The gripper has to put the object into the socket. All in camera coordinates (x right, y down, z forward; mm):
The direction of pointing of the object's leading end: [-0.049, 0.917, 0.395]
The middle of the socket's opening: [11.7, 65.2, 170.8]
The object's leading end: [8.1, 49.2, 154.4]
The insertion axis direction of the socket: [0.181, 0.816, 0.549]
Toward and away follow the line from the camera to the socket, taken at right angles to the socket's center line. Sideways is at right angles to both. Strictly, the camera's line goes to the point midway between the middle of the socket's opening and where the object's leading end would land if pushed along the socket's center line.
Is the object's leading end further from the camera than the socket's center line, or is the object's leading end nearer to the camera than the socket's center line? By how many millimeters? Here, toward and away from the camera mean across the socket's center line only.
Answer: Nearer, 4.7 mm
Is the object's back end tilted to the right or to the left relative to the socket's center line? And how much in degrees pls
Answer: Right, 15 deg
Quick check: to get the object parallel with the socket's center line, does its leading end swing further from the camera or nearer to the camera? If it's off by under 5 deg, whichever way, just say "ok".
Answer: Further
